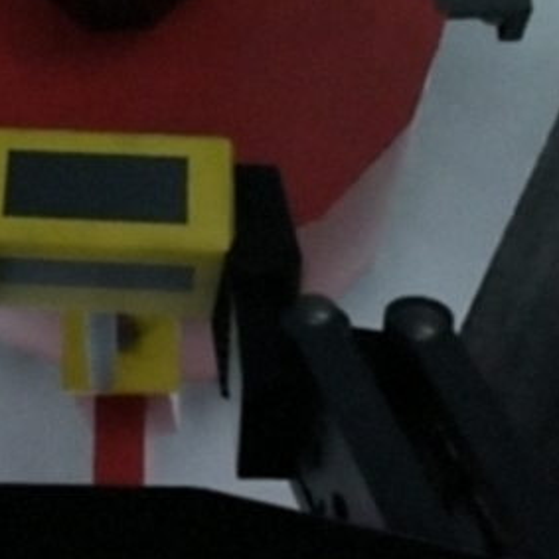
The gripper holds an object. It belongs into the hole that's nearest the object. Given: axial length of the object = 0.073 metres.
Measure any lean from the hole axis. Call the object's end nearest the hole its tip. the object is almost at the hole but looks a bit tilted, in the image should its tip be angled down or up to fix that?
its tip should be angled up.
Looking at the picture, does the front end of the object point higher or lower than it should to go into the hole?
lower
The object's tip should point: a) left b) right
b
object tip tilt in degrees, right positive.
-5
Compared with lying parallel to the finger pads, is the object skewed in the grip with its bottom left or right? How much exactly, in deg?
0°
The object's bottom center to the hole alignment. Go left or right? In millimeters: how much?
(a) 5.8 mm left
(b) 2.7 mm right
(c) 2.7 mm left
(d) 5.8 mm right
b
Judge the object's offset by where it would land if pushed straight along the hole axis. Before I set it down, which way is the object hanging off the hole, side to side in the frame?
Left
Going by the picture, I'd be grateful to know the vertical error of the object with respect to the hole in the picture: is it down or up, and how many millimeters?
Down, 9.0 mm
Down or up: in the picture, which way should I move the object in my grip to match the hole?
up
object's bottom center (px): (102, 388)
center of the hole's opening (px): (120, 330)
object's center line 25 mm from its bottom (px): (101, 333)
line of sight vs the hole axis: 15°
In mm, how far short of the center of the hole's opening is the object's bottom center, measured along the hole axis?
Unclear when looking along the axis: roughly 0 to 18 mm. A look from the side would settle it.
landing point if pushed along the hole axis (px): (103, 391)
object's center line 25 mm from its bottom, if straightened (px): (85, 348)
